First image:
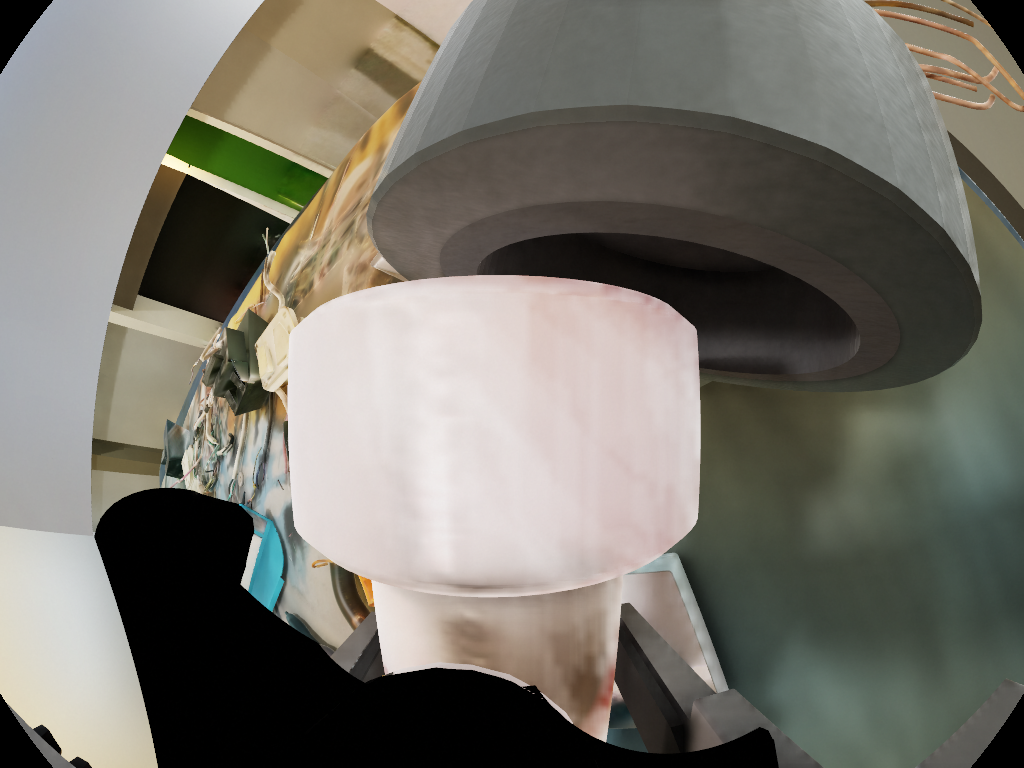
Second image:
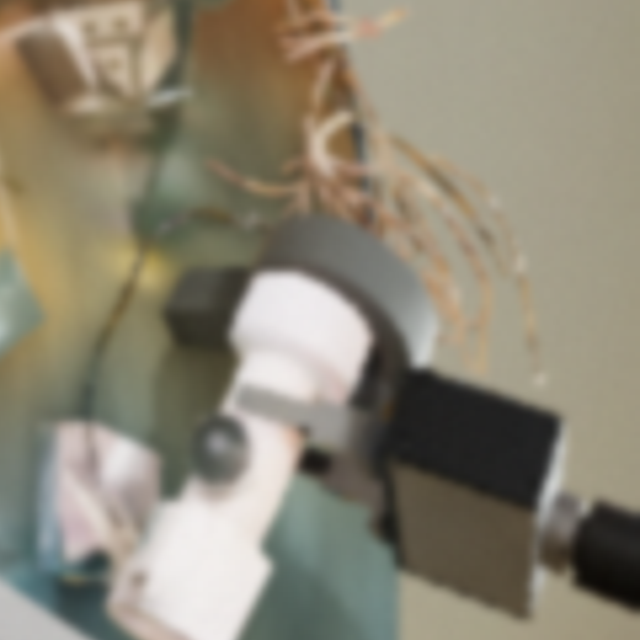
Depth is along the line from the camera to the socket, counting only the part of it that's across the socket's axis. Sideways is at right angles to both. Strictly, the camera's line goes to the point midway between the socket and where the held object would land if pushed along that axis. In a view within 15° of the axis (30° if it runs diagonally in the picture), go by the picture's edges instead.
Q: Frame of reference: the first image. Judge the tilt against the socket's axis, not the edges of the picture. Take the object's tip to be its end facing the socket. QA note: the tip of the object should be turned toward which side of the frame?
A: Right
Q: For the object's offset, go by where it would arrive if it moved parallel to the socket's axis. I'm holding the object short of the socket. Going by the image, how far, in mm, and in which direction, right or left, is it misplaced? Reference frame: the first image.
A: 32 mm, left
